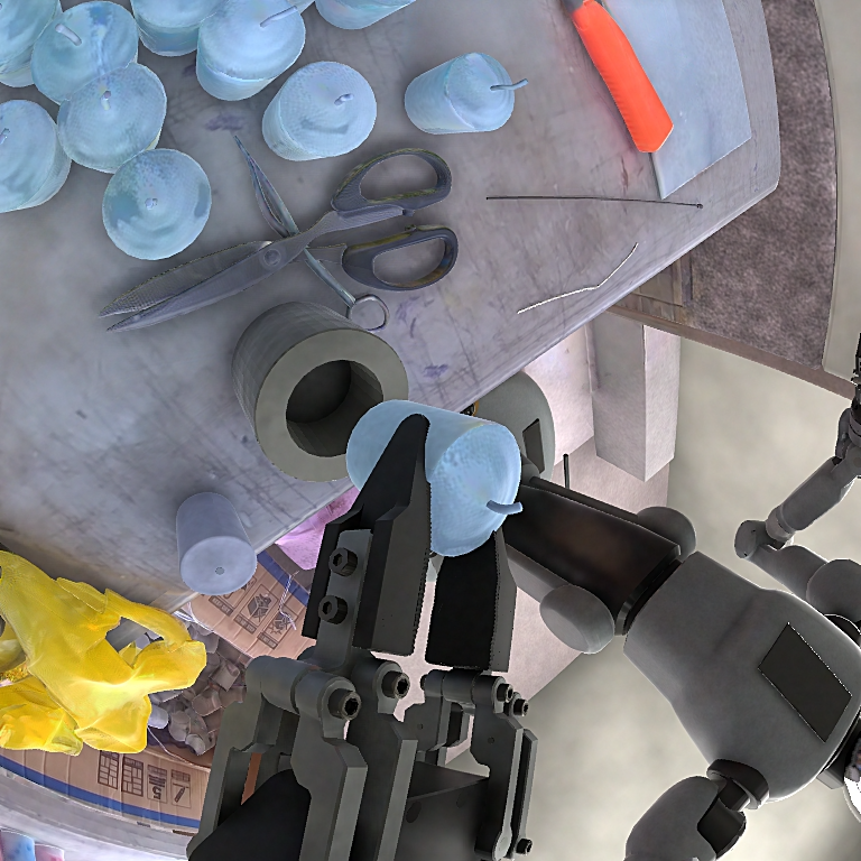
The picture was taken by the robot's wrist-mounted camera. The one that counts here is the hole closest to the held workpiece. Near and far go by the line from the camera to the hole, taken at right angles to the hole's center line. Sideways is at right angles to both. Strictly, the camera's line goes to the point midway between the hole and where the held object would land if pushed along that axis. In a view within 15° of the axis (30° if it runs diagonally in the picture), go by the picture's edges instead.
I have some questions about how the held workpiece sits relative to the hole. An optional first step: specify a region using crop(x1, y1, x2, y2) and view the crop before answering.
crop(250, 290, 580, 620)
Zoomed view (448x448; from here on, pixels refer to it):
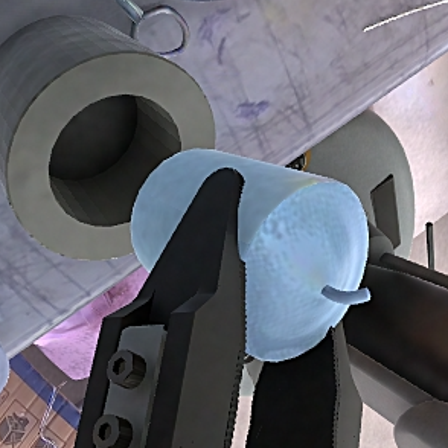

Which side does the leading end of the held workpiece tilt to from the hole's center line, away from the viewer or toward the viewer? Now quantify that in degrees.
Away, 2 deg

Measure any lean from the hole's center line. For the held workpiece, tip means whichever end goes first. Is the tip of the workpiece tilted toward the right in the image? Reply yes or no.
no

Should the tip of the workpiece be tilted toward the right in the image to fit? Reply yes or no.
yes

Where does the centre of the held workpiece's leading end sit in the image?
[187, 214]

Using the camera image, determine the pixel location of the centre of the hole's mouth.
[117, 163]

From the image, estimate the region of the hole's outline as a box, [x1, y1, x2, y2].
[48, 94, 181, 226]

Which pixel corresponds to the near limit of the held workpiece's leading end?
[146, 173]

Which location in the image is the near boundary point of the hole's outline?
[72, 116]

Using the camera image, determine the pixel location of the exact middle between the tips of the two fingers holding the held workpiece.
[274, 214]

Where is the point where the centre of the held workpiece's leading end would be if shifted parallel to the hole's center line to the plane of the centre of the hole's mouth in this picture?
[129, 157]

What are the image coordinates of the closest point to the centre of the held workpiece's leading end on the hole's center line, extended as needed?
[173, 222]
